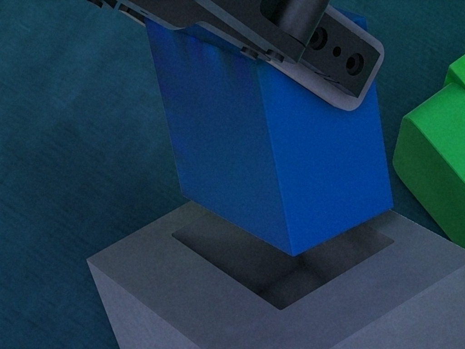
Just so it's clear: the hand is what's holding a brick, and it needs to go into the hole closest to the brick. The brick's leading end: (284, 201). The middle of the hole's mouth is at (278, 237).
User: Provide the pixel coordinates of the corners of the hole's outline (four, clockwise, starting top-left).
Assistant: (168, 234), (275, 174), (396, 241), (280, 310)
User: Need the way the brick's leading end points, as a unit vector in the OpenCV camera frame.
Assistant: [0.18, 0.89, 0.43]
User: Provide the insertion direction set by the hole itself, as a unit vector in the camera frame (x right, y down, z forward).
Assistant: [0.27, 0.84, 0.47]
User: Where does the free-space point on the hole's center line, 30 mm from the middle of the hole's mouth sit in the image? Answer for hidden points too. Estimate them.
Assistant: (253, 157)
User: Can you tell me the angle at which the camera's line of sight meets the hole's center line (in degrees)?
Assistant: 59 degrees
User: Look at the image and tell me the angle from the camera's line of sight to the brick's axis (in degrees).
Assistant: 63 degrees
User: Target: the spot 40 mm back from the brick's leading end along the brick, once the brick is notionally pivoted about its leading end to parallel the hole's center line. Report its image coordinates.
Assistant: (251, 91)
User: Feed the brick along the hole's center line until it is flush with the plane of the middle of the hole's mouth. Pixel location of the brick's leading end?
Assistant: (292, 228)
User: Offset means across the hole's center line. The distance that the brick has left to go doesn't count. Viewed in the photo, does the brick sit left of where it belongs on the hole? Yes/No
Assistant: No
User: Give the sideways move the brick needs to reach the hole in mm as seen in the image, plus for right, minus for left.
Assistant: -5.2 mm
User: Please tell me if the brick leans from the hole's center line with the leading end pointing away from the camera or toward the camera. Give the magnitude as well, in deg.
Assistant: toward, 3 degrees
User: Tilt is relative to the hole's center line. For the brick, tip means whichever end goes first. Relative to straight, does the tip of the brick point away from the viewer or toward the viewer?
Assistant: toward
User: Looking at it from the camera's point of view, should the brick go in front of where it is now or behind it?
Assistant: front
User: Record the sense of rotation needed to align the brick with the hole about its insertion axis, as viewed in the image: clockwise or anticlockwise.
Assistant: clockwise
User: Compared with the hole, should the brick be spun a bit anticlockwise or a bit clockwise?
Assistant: clockwise
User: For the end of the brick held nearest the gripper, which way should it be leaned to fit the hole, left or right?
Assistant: left
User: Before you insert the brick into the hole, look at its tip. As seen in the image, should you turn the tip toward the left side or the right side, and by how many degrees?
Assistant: The right side, 5 degrees
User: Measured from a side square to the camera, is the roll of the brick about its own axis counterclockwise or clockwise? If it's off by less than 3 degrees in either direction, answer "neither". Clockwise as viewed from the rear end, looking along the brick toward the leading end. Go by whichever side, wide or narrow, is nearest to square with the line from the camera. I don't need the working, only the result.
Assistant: counterclockwise
